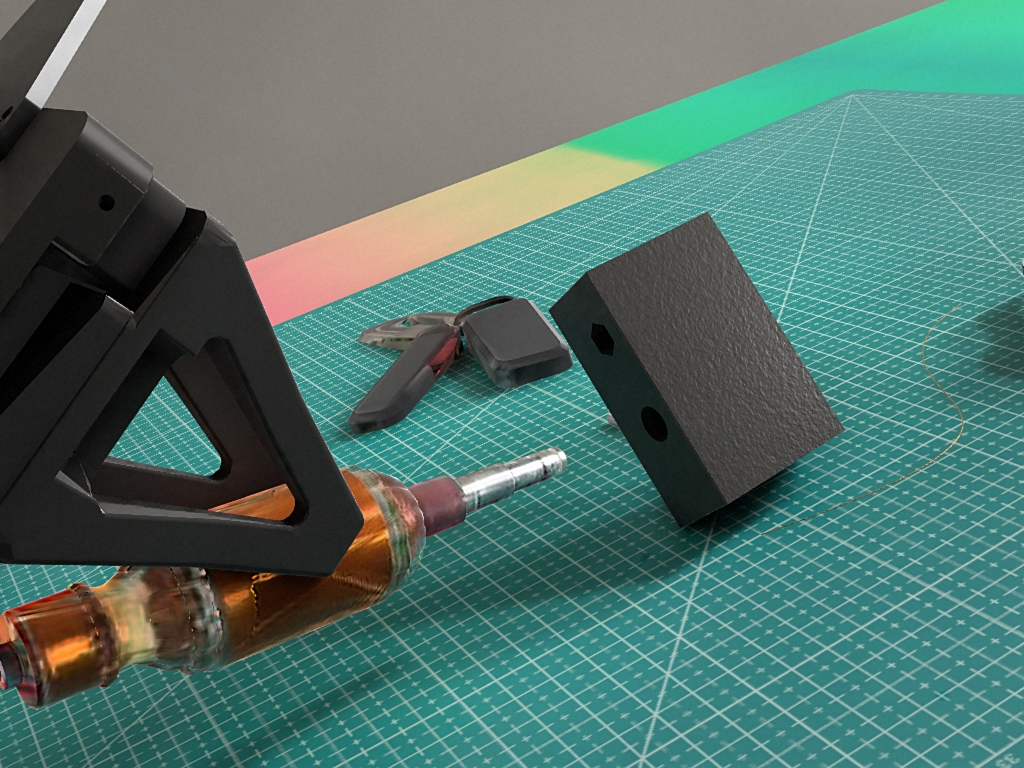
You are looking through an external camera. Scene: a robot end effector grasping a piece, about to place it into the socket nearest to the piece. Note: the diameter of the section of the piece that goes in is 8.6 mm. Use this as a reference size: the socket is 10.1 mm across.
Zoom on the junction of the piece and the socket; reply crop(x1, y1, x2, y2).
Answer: crop(460, 250, 740, 530)
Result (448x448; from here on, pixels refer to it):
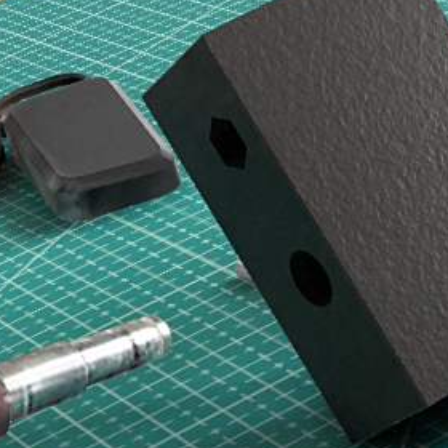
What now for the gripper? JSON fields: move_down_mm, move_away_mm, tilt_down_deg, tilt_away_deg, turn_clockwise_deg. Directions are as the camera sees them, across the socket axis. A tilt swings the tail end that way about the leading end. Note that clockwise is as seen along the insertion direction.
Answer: {"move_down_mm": 4.0, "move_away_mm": 4.7, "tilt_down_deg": 7, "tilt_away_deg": 9, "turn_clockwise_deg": 0}
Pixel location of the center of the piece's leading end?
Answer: [160, 334]
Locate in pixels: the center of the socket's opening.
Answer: [310, 278]
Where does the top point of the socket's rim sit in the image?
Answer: [294, 251]
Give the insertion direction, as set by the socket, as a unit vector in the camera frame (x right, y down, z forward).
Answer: [0.79, -0.42, 0.45]
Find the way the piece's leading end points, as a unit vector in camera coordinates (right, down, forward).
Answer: [0.79, -0.26, 0.56]
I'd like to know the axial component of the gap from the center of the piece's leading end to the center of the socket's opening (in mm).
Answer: 30.8 mm
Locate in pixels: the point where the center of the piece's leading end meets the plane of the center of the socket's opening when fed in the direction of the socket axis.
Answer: [311, 249]
